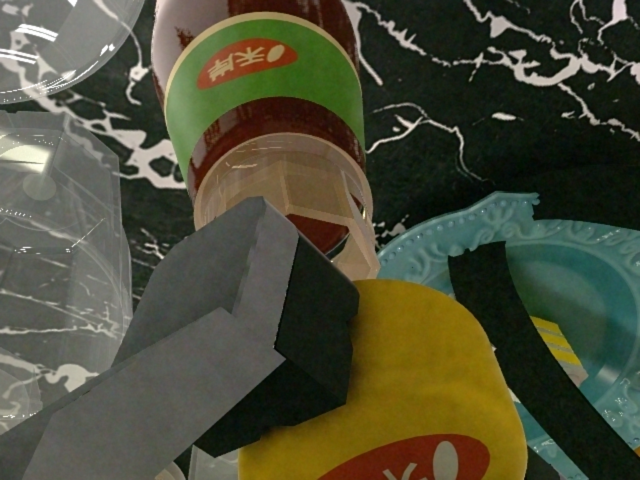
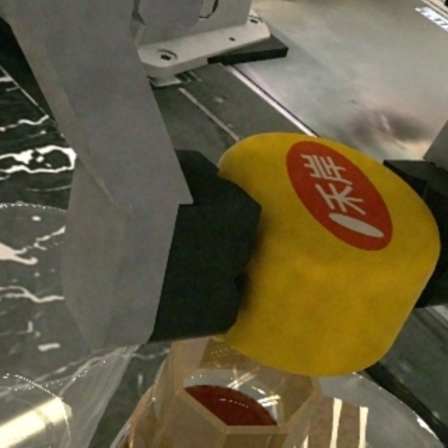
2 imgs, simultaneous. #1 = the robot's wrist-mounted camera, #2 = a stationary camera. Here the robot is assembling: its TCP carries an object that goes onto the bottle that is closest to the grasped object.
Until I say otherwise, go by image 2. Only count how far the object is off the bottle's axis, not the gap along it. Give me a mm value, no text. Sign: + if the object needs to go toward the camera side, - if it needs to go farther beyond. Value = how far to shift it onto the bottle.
-6.2
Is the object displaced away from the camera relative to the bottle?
No
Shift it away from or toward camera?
Away
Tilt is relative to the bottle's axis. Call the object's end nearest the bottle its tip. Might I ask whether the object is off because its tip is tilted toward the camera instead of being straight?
Yes
